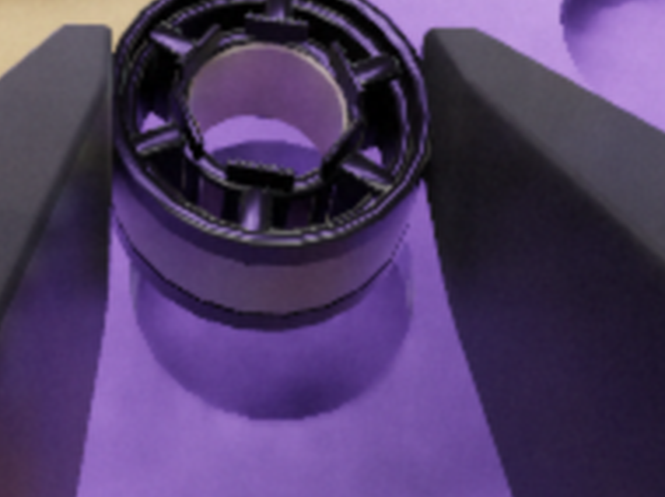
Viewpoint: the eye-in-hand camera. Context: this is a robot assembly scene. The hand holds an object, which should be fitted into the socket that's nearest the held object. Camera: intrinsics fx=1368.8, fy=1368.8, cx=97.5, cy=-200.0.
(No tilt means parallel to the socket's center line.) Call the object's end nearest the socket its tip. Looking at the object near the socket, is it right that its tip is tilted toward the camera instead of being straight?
Yes
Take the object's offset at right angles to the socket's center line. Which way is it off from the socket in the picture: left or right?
Left
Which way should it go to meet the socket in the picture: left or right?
Right
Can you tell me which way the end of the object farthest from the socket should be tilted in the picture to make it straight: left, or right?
Left
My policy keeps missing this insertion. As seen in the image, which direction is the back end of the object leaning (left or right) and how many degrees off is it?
Right, 5 degrees
